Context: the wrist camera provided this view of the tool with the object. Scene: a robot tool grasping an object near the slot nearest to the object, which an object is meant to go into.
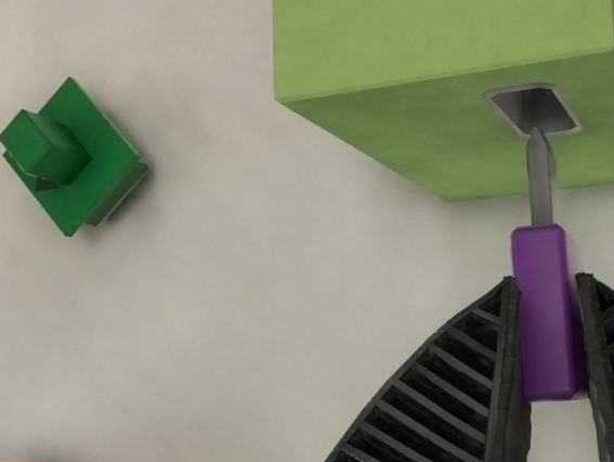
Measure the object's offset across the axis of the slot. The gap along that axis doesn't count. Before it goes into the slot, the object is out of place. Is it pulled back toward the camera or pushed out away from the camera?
Pushed out
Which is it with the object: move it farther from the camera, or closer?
Move it closer to the camera, 5.6 mm.
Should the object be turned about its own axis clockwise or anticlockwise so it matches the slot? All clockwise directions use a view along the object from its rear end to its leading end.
Anticlockwise
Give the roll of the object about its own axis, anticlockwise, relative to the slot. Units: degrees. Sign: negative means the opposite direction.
-3
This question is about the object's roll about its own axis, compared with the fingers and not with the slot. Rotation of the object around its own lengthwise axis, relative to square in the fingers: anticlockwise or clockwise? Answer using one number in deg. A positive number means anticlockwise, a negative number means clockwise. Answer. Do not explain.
6
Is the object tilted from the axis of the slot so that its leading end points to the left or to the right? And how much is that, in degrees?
0°
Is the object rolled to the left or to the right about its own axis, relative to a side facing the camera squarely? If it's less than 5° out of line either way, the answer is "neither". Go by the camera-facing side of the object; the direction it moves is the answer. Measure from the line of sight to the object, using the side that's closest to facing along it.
Left
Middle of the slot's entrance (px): (536, 113)
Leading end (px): (539, 131)
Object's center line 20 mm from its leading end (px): (548, 248)
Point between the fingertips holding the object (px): (554, 336)
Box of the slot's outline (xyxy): [487, 86, 579, 135]
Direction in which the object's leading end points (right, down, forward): [-0.06, -0.98, 0.17]
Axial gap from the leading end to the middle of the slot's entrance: 0.16 cm
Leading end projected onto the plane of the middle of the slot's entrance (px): (539, 122)
